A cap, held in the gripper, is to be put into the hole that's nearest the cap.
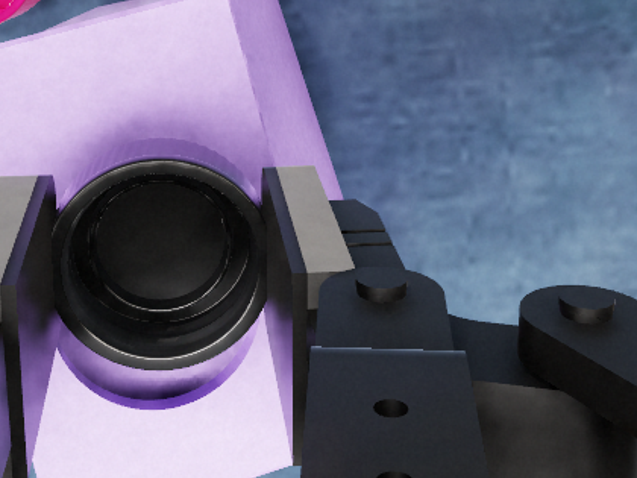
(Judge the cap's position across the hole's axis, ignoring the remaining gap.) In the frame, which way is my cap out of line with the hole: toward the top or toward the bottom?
top

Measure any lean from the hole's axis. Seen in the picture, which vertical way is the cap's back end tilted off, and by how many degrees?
Down, 17°

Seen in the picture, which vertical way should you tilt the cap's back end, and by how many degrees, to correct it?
Up, 17°

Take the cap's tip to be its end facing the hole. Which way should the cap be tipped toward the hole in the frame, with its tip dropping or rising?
dropping

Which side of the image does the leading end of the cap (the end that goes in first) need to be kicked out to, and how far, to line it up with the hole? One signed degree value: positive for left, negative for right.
4°

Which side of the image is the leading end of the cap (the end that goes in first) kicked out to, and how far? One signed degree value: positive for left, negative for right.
-4°
